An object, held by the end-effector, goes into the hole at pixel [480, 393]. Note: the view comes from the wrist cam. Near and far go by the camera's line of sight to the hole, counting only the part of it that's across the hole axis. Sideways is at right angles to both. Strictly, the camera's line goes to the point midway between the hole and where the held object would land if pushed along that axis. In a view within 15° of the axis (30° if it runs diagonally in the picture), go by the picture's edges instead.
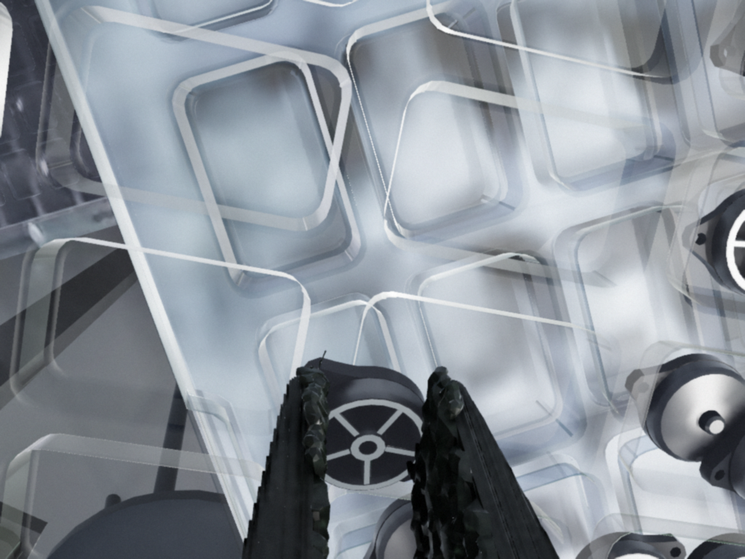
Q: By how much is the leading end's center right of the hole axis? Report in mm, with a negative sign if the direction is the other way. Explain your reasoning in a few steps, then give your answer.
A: Leading end at x=363, y=416, hole at x=480, y=393
Gap along the axis ≈ 5.9 mm
Pushed straight in, it lands at x=359, y=402
Its miss has a component of 113.0 px left
Scale that way ≈ 6.29 px/mm
Offset = 113.0 / 6.29 = 18.0 mm
=> -18.0
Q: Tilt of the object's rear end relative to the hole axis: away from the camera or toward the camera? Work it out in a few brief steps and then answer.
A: Leading end at x=363, y=416
10 mm back along its center line: x=370, y=464
If it were straight, that would be at x=369, y=443
The difference has a component of 21.3 px away from the camera
At about 6.75 px/mm, that's 21.3 / 6.75 = 3.2 mm
Its rear end leans asin(3.2 / 10) = 19° that way, so its leading end points toward the camera
=> away
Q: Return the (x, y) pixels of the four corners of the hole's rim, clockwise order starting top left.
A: x=368, y=290, x=623, y=335, x=583, y=487, x=335, y=451
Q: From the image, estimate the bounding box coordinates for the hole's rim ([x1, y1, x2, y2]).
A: [335, 290, 623, 487]
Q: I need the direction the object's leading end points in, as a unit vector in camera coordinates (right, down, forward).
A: [-0.11, -0.51, 0.85]
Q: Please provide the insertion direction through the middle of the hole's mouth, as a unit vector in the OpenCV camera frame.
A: [-0.10, -0.19, 0.98]
